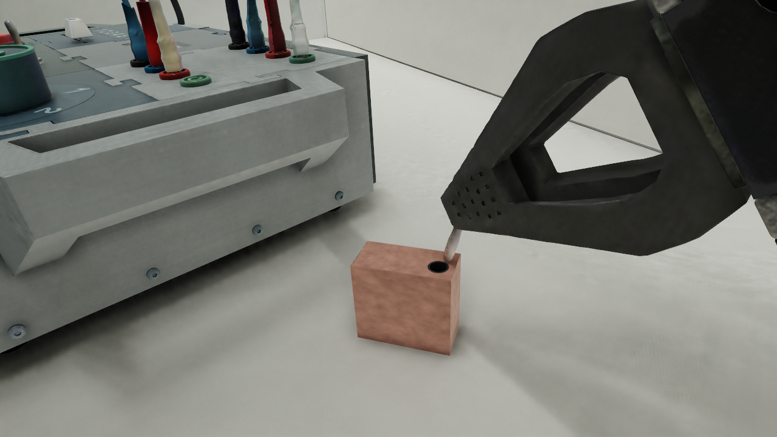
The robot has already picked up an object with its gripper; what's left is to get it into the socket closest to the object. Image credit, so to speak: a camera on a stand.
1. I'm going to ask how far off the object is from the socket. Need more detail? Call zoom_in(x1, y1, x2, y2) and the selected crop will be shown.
zoom_in(390, 210, 490, 310)
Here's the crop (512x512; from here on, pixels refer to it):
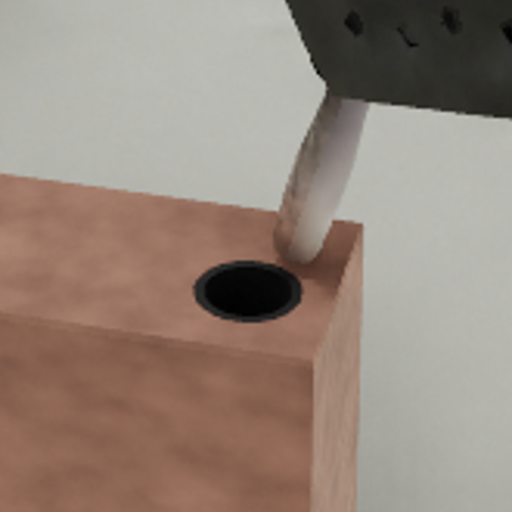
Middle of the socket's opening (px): (248, 291)
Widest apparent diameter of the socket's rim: 88 px
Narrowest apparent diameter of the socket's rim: 50 px
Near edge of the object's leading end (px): (292, 268)
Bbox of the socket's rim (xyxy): [204, 266, 292, 316]
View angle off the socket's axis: 55°
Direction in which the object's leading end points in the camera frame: [-0.19, 0.84, 0.50]
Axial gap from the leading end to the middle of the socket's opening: 0.8 mm
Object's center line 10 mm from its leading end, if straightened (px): (293, 135)
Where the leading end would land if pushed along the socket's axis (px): (292, 263)
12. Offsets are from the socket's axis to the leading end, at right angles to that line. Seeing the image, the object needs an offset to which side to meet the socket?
The left
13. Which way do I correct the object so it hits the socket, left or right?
left
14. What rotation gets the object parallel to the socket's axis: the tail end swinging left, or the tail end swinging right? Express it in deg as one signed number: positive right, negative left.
-14
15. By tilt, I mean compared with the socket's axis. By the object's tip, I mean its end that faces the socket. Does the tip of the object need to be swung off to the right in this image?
Yes.
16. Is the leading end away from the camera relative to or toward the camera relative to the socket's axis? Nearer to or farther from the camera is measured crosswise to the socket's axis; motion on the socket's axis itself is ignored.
Away
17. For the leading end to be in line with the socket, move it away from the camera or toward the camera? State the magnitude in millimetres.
Toward, 3.5 mm
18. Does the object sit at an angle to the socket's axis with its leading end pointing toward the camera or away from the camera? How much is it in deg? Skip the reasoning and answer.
0°
